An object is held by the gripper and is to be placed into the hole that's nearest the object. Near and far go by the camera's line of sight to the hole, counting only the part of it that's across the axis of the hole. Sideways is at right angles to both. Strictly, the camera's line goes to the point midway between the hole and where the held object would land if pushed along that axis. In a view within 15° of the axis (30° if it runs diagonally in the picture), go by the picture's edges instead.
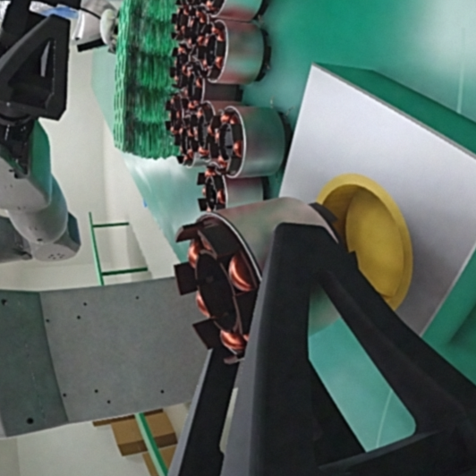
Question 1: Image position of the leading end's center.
(312, 258)

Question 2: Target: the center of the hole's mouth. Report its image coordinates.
(354, 248)

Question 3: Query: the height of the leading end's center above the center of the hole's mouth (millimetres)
21 mm

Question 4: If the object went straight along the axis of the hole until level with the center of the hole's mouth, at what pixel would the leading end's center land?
(359, 246)

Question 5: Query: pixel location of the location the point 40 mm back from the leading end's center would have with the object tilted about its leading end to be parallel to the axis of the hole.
(198, 282)

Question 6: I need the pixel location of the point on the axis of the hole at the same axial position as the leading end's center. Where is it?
(307, 259)

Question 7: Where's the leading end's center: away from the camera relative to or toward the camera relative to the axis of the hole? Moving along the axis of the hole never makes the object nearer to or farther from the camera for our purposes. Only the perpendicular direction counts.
Toward

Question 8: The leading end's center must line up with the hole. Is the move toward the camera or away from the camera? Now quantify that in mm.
Away, 3 mm

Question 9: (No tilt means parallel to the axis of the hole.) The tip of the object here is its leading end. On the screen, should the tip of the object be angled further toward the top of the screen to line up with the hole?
No

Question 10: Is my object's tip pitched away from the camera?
Yes.

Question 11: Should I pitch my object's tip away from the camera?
No.

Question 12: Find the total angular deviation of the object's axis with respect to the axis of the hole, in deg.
7°
